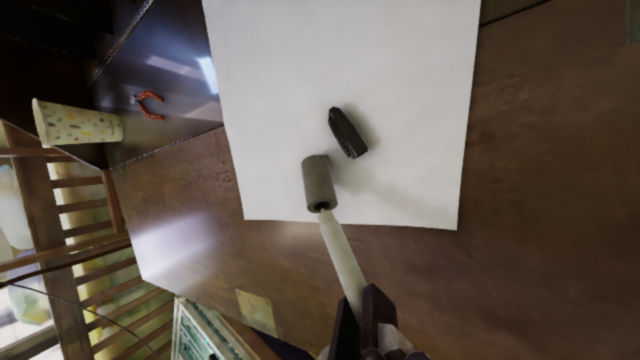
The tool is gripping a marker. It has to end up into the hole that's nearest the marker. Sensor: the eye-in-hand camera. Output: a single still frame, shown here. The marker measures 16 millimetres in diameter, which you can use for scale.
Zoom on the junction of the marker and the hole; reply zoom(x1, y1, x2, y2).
zoom(280, 180, 400, 300)
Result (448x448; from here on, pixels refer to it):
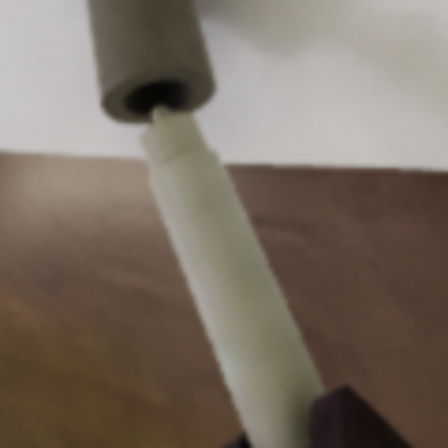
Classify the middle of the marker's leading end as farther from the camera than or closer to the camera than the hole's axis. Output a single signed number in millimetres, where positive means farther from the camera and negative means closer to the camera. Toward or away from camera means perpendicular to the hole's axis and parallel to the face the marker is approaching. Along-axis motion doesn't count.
-2.2
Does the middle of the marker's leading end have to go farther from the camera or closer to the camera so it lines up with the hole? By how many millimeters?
Farther, 2.2 mm
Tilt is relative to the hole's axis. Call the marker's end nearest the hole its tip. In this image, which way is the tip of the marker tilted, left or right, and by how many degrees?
Left, 11 degrees
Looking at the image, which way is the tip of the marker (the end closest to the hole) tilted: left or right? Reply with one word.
left
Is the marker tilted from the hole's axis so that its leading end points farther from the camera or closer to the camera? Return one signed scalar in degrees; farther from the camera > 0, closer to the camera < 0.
1
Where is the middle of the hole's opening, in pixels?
(159, 98)
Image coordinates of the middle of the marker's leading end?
(158, 106)
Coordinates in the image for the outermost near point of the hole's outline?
(155, 81)
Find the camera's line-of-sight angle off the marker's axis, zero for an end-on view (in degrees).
63 degrees
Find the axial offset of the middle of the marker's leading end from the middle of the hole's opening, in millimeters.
3.2 mm
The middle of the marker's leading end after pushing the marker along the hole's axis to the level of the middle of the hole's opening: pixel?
(155, 94)
